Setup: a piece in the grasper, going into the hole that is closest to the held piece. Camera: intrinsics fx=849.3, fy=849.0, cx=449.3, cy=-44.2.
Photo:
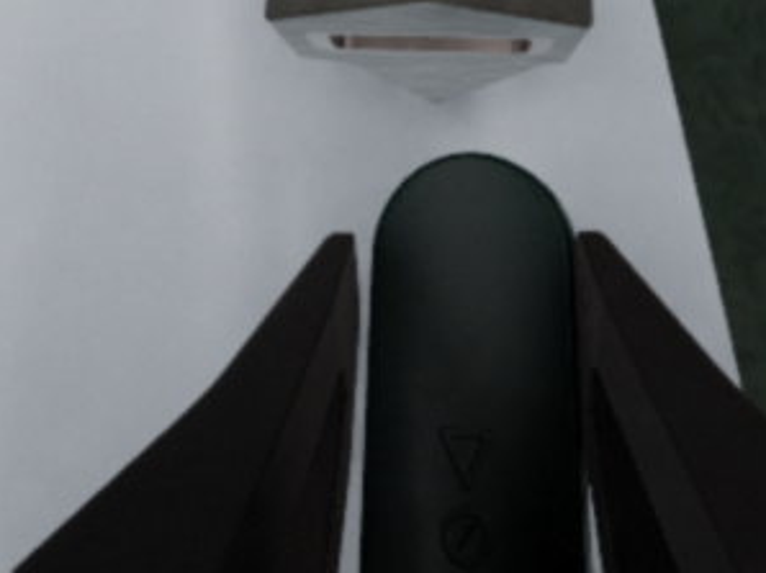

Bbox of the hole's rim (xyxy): [325, 33, 533, 53]
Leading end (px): (475, 155)
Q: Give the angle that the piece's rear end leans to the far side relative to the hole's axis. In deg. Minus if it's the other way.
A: -1.6
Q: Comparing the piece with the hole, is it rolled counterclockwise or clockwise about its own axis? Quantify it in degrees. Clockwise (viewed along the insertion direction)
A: 15.2 degrees counterclockwise
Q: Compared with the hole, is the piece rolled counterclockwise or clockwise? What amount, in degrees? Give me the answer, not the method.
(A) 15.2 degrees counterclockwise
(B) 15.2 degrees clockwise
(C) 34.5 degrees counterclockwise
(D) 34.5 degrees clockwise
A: A
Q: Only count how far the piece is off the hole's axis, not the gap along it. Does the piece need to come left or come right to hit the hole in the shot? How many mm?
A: Left, 6.4 mm
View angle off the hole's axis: 78.3 degrees
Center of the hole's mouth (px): (430, 44)
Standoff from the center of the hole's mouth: 13.9 mm
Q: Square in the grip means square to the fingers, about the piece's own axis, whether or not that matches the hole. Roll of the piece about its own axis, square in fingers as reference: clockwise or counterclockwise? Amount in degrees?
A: 14.8 degrees counterclockwise
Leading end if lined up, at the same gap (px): (427, 150)
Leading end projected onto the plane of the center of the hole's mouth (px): (477, 52)
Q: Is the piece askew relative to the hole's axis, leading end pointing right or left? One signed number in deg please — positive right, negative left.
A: -0.7
